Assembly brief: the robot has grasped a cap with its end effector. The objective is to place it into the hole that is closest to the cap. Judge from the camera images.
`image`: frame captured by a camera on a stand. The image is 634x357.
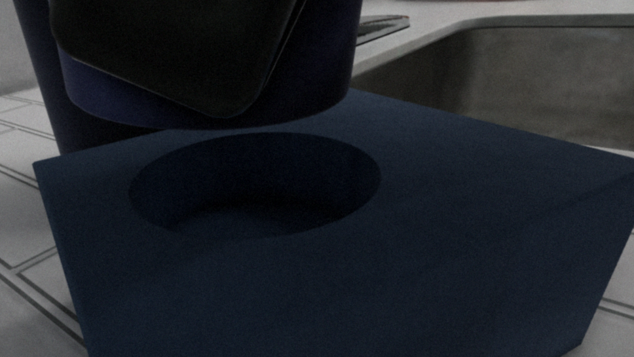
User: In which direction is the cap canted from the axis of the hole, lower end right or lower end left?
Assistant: Left

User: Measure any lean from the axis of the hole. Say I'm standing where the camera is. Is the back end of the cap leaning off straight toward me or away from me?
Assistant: Toward

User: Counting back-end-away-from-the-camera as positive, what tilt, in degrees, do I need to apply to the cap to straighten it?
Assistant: 1.8 degrees
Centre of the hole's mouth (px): [251, 173]
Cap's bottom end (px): [209, 85]
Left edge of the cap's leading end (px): [72, 87]
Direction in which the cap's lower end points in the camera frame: [0.01, 0.84, 0.54]
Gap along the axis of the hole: 15.8 mm
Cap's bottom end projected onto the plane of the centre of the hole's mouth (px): [219, 178]
